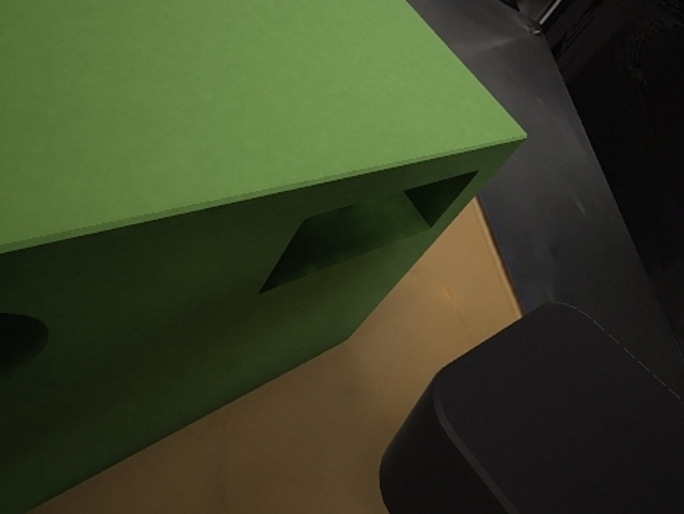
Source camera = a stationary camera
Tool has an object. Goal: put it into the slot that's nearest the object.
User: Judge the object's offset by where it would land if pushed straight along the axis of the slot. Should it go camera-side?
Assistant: Yes.

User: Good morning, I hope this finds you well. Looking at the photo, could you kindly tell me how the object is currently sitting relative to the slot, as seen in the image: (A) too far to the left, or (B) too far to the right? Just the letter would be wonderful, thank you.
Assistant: A

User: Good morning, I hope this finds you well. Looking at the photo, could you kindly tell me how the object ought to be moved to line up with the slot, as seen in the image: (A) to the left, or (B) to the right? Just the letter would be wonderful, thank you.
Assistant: B

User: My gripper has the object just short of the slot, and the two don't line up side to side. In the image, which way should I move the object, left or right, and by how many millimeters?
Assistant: Right, 0.9 mm

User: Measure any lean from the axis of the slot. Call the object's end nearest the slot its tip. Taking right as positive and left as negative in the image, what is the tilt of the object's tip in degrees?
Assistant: -8°

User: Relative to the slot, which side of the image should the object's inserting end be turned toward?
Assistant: Right

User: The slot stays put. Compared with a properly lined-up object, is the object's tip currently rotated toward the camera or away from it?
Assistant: The tip is rotated 11° away from the camera.
